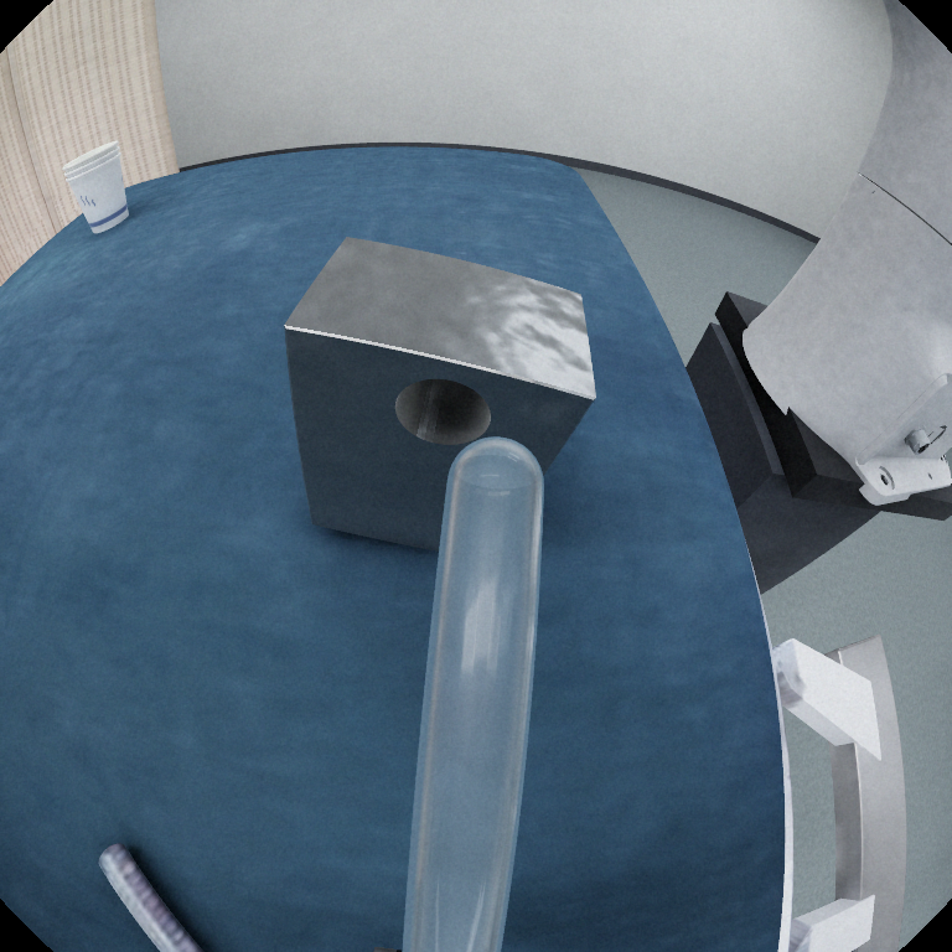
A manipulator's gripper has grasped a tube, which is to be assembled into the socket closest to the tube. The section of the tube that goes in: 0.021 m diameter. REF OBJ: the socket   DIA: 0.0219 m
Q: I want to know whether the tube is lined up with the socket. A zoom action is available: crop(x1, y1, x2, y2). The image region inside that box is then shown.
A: crop(290, 110, 840, 660)
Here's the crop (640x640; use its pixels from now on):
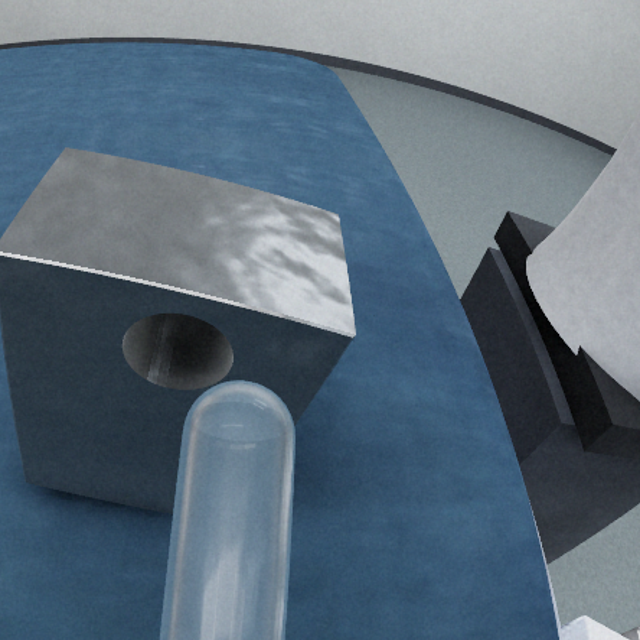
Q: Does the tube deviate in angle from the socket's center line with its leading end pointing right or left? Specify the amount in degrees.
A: left, 1°
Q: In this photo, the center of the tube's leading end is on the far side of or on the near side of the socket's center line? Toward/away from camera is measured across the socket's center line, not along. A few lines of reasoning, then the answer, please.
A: Leading end at [242, 386], socket at [177, 354]
Gap along the axis ≈ 3.7 mm
Pushed straight in, it lands at [243, 372]
Its miss has a component of 8.7 px to the far side
Scale that way ≈ 3.36 px/mm
Offset = 8.7 / 3.36 = 2.6 mm
Final answer: far side
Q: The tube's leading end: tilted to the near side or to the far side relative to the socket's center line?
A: near side
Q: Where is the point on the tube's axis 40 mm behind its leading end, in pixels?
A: [225, 597]
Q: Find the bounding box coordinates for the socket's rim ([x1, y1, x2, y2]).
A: [122, 313, 233, 389]
